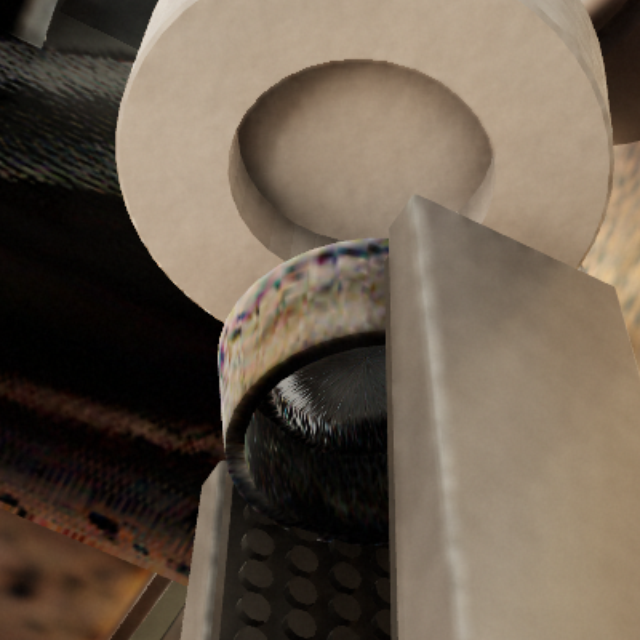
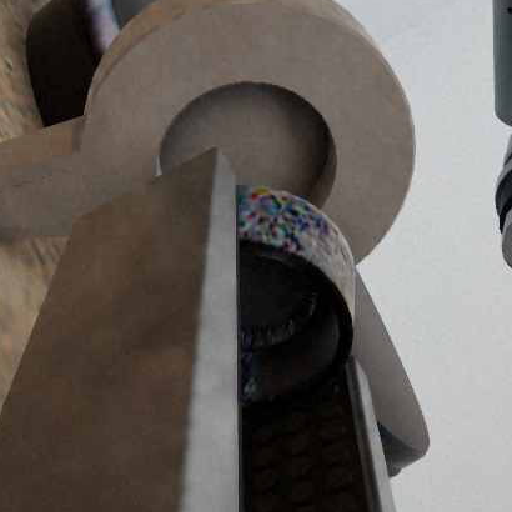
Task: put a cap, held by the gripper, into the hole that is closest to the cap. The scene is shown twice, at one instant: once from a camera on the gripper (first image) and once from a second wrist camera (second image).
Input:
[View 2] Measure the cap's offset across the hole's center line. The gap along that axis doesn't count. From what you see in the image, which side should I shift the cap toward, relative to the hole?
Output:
The right
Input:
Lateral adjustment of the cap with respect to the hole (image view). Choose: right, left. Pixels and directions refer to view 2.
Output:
Right
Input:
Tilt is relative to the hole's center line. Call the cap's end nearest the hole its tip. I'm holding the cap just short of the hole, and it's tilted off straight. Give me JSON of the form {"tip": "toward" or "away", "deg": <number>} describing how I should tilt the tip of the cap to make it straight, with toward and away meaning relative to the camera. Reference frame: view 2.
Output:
{"tip": "away", "deg": 5}
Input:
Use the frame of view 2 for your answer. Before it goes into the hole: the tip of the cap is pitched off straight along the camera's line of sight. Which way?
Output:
Toward the lens
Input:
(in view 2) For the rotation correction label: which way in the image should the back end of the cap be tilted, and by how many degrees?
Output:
Right, 11°
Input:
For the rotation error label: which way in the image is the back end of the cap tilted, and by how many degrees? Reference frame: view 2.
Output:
Left, 11°
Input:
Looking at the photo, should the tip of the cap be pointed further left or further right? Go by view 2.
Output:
It should be pointed further left.
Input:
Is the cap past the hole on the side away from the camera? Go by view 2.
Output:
Yes
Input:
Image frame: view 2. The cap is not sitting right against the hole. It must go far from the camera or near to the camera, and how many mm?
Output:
Near to the camera, by 1 mm.
